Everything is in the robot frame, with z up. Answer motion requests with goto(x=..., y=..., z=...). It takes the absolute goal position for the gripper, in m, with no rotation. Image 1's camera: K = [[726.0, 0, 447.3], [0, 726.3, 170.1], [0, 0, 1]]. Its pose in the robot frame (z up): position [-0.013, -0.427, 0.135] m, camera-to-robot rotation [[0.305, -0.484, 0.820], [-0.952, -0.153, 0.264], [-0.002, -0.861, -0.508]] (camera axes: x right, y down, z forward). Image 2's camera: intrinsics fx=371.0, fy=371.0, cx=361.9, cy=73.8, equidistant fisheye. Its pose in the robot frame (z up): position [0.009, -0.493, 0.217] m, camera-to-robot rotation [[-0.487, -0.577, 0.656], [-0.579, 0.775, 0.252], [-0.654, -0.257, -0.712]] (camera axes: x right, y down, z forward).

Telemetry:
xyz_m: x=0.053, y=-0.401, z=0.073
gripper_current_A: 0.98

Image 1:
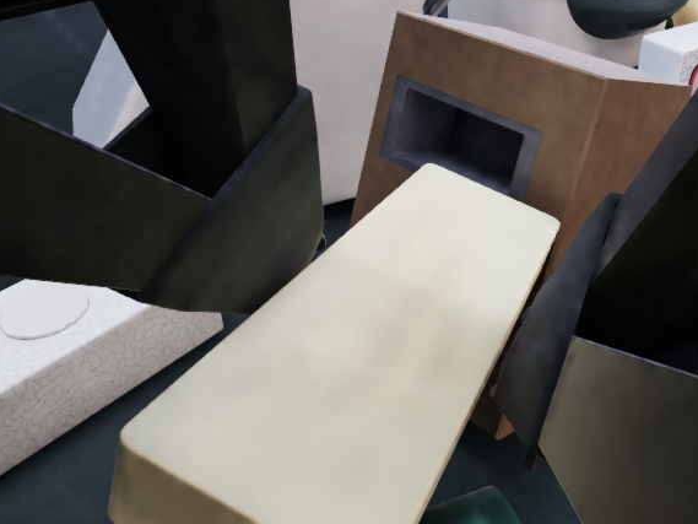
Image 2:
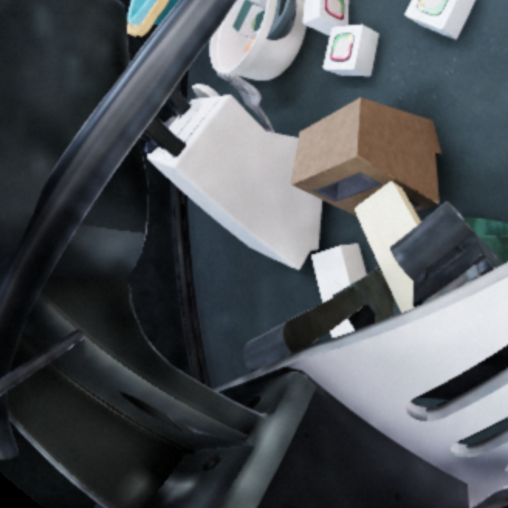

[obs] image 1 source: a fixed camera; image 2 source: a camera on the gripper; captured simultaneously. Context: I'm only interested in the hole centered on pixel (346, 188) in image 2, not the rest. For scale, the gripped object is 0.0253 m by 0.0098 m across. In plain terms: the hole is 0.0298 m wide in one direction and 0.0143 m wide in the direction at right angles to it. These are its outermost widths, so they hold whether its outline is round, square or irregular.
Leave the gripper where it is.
goto(x=0.053, y=-0.401, z=0.073)
